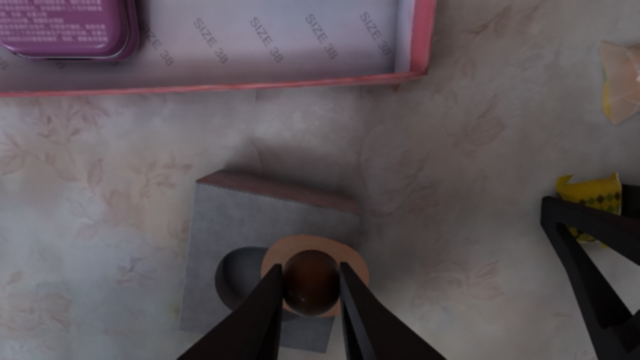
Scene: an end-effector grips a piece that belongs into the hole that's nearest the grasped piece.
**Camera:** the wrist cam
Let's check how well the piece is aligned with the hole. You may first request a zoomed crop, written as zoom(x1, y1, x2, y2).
zoom(130, 50, 440, 360)
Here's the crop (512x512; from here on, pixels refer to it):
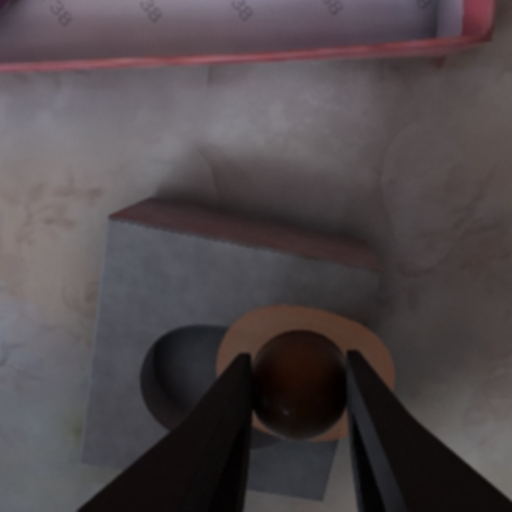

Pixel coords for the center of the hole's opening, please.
x=228, y=387

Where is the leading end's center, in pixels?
x=306, y=370

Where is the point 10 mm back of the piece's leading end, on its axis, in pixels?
x=306, y=390

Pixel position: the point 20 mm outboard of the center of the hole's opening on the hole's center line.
x=213, y=438

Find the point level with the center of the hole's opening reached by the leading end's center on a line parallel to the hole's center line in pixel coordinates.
x=306, y=362

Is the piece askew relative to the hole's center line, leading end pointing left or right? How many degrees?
1 degree right

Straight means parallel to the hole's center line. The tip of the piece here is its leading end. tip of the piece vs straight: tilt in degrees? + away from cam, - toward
+4°

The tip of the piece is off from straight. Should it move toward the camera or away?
toward

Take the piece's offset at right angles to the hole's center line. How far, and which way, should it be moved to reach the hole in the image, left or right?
21.3 mm left

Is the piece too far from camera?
No

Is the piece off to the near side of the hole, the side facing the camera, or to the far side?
near
